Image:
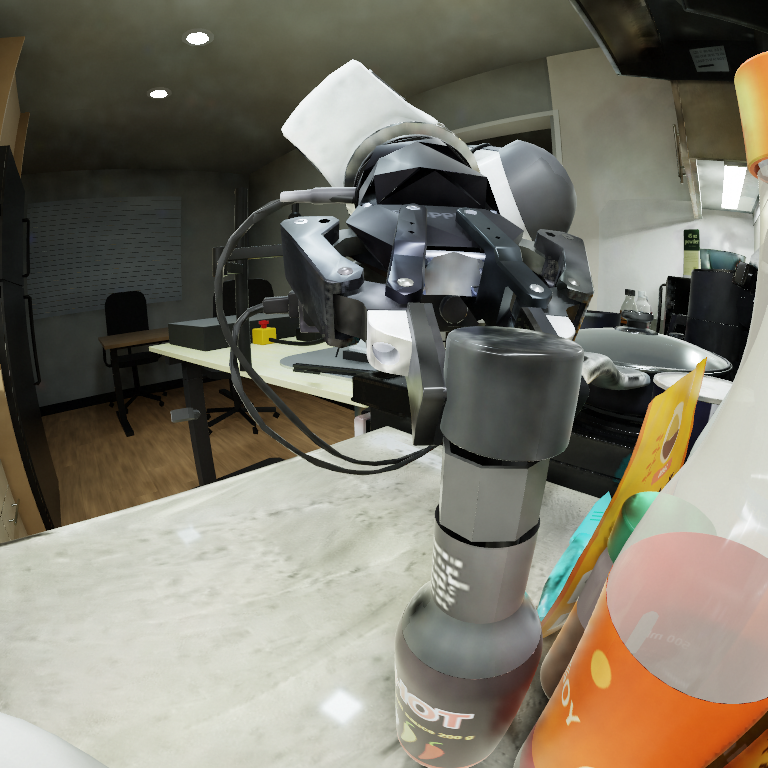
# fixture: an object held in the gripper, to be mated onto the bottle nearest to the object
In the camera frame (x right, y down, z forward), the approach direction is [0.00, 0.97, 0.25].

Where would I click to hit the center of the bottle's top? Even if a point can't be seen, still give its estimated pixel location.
(495, 445)
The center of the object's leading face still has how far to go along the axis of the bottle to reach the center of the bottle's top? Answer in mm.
3.4 mm
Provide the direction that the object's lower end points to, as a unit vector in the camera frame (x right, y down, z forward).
[-0.03, 0.95, 0.31]
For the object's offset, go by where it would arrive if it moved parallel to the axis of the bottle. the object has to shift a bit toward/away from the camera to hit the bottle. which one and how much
toward, 1.6 mm
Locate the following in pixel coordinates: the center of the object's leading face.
(504, 431)
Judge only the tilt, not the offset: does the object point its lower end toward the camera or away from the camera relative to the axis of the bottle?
Away
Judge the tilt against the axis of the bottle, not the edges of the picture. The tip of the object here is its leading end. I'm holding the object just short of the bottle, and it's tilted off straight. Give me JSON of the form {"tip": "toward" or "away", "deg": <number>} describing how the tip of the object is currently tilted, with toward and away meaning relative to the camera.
{"tip": "away", "deg": 3}
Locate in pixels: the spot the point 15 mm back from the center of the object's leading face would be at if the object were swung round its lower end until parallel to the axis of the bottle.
(509, 373)
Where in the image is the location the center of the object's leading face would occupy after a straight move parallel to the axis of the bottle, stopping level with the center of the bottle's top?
(502, 443)
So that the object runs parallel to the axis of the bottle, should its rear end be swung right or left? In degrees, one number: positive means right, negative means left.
-3
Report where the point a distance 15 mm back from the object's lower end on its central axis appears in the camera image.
(512, 374)
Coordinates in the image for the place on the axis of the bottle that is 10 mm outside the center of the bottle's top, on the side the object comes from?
(498, 407)
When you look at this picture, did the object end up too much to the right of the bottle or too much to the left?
right
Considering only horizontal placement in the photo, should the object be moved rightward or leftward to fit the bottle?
It should be moved leftward.
